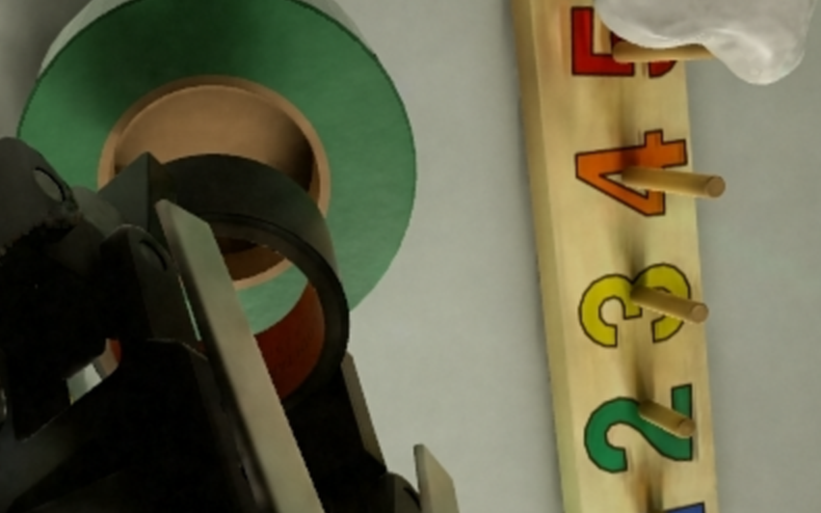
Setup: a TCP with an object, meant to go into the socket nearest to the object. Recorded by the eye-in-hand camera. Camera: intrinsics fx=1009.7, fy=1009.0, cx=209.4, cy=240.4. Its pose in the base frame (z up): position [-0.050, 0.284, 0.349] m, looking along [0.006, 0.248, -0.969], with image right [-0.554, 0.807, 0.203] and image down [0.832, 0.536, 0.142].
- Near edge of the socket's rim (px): (211, 84)
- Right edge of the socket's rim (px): (321, 185)
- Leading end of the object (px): (214, 261)
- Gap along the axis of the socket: 3.17 cm
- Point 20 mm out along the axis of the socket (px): (215, 223)
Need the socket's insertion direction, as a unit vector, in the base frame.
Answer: [-0.33, 0.00, -0.94]
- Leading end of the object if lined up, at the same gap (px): (216, 247)
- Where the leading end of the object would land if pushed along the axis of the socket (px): (213, 200)
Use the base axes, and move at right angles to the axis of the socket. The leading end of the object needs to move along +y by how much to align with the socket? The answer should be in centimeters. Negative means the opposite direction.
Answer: -0.15
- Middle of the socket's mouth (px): (214, 188)
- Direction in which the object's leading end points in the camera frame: [-0.01, -0.48, 0.88]
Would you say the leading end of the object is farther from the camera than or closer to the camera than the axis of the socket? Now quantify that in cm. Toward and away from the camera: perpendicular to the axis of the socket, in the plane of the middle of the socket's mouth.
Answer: Farther, 0.29 cm
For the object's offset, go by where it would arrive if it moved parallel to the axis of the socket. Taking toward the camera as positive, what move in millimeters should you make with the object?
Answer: 2.9 mm
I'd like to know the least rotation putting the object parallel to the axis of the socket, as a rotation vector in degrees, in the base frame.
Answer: [2, -3, -1]
